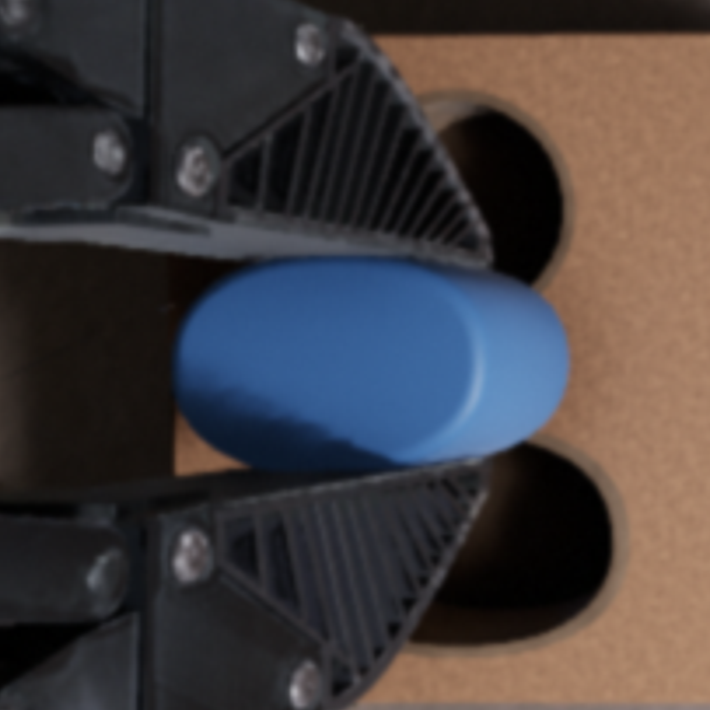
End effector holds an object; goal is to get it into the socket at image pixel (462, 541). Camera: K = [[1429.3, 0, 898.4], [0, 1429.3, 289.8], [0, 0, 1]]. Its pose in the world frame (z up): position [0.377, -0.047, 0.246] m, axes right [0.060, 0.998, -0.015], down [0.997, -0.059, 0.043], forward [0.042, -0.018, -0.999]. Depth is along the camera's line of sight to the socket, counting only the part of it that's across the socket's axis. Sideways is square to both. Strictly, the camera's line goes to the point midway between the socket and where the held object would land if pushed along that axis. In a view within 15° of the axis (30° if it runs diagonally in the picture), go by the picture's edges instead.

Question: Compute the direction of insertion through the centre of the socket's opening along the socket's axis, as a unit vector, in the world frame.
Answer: [0.00, 0.00, -1.00]
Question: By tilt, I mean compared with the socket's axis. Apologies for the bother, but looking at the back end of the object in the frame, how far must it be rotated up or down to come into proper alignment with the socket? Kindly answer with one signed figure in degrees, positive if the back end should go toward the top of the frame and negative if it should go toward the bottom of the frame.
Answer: -5°
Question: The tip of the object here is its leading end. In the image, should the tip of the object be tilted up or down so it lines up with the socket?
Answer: up
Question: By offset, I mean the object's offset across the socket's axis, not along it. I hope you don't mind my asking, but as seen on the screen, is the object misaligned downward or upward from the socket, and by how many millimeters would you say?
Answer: Upward, 26 mm
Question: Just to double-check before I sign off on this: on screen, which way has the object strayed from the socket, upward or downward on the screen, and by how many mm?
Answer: Upward, 26 mm
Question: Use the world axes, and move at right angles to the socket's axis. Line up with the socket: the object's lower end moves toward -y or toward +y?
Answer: +y
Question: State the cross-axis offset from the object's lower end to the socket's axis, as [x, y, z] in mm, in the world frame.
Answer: [27.0, 1.6, 0.0]
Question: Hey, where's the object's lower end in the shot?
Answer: (426, 362)
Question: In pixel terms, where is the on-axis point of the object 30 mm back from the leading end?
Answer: (337, 363)
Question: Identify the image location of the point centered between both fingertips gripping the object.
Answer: (408, 362)
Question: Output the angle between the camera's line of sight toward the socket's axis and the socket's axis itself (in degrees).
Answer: 21 degrees
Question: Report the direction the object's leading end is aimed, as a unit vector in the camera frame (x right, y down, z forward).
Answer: [0.04, 0.05, 1.00]
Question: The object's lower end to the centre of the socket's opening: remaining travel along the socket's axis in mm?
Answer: 5 mm
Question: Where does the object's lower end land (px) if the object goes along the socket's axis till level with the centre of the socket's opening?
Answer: (437, 359)
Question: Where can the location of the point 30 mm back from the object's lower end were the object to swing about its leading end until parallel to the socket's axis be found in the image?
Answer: (342, 385)
